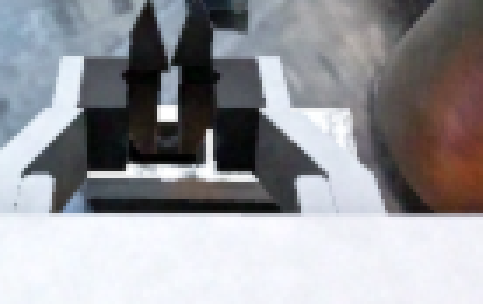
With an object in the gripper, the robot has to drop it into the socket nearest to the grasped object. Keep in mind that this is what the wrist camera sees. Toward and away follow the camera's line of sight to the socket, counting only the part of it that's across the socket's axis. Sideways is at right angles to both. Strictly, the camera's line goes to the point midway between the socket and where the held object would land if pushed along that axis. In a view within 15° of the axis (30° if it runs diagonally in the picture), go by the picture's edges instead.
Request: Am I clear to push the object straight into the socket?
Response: Not yet. Tilt the object's tail end 4 degrees to the right and 2 degrees away from the viewer, pivoting on its lower end. Shift the object 2 mm away from the viewer. Then push it straight in.
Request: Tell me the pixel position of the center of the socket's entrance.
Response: (167, 142)
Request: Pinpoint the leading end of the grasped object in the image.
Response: (166, 148)
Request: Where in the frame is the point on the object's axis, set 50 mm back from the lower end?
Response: (169, 94)
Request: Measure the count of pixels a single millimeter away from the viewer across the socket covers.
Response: 3.4
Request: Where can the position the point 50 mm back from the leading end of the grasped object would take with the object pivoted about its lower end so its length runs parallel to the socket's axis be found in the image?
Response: (187, 93)
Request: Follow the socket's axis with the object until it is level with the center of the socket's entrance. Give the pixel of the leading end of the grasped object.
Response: (165, 150)
